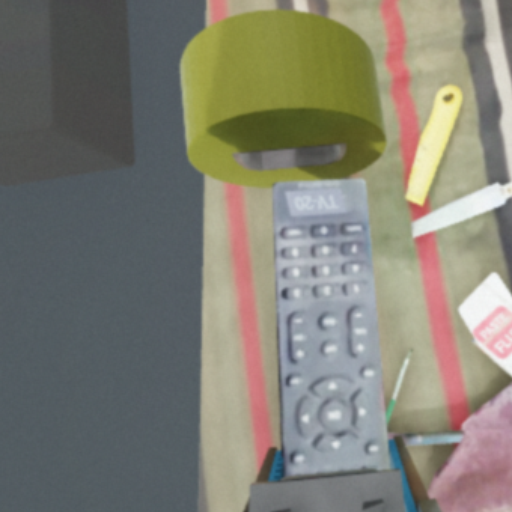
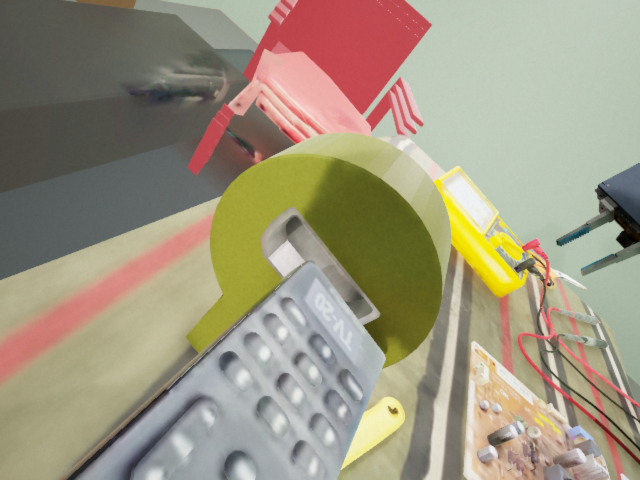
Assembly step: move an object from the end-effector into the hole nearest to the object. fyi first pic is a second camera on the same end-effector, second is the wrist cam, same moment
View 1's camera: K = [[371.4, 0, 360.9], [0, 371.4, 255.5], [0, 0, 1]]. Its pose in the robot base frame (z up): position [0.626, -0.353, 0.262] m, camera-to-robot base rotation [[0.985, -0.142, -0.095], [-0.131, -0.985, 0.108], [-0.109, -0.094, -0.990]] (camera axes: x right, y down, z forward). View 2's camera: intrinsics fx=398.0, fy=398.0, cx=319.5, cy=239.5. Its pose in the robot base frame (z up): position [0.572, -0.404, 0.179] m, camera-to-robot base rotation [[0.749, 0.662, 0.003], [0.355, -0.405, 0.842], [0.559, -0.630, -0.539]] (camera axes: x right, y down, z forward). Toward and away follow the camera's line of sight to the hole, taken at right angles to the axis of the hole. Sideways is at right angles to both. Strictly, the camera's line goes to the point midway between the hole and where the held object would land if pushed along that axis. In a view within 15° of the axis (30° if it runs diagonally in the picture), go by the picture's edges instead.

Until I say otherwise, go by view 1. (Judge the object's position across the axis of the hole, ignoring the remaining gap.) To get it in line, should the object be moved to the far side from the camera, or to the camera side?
To the far side from the camera, 7.0 mm.
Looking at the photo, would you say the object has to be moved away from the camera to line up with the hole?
Yes
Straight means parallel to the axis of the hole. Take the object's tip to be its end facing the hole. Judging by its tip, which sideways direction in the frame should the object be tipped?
Left
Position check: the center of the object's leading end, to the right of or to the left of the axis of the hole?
Right
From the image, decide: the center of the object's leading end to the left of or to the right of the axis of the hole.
Right
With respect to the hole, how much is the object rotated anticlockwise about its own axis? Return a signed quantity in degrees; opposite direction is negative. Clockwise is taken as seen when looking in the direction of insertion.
0
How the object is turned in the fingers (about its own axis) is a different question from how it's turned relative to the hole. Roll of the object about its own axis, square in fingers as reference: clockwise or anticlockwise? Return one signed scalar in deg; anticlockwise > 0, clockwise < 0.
-1
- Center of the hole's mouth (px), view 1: (292, 158)
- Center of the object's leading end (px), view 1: (319, 185)
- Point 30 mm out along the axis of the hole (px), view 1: (299, 216)
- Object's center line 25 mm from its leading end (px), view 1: (322, 236)
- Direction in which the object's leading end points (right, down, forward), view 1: [-0.07, -0.99, 0.11]
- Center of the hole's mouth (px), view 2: (314, 276)
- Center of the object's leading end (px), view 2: (330, 318)
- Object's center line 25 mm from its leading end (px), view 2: (298, 363)
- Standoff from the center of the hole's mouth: 17.6 mm
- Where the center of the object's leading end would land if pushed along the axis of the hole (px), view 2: (345, 292)
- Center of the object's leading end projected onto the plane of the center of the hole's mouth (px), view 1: (315, 150)
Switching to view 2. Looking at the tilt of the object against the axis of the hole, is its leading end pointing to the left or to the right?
Right
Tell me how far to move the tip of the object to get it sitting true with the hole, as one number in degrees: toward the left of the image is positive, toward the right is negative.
3°
